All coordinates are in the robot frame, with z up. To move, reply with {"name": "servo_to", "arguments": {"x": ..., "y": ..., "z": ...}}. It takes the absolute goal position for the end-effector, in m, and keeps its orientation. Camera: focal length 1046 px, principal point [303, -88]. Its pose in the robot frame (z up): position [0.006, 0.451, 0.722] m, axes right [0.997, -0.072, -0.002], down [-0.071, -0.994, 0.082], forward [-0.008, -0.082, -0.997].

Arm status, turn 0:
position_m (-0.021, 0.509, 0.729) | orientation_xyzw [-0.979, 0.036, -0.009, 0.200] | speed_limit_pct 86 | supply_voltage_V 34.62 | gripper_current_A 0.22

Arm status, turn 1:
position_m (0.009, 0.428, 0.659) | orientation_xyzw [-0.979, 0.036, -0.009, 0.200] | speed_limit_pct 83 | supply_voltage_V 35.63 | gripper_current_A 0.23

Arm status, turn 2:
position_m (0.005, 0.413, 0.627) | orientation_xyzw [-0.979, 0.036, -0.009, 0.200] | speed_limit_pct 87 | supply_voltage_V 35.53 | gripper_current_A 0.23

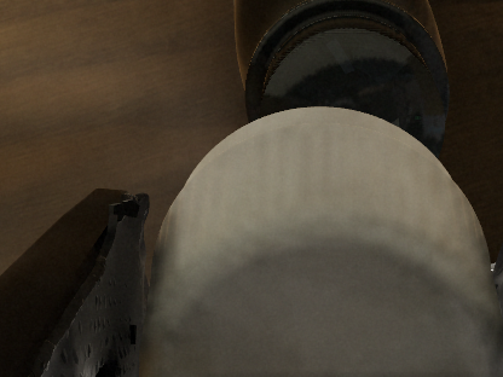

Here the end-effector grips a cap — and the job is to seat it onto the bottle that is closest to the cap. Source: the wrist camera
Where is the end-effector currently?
(0.005, 0.413, 0.627)
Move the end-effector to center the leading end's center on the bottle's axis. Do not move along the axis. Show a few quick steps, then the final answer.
Now at (0.005, 0.413, 0.627)
Move by (0.005, 0.002, 0.000)
x: 0.005 + 0.005 = 0.010
y: 0.413 + 0.002 = 0.415
z: 0.627 + 0.000 = 0.627
=> {"name": "servo_to", "arguments": {"x": 0.010, "y": 0.415, "z": 0.627}}
